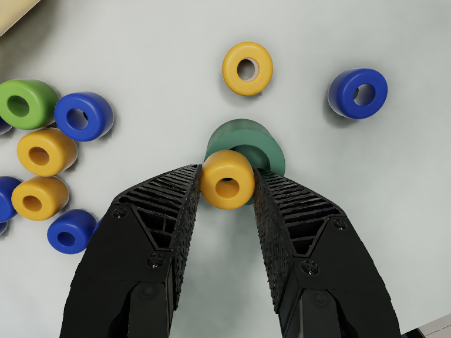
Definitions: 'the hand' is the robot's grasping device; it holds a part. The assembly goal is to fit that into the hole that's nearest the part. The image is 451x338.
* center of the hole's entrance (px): (244, 169)
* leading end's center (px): (226, 171)
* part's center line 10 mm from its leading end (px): (227, 179)
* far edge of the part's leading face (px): (229, 191)
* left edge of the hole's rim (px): (218, 172)
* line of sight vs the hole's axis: 22 deg
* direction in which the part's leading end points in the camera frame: [-0.01, -0.44, 0.90]
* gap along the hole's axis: 0.13 cm
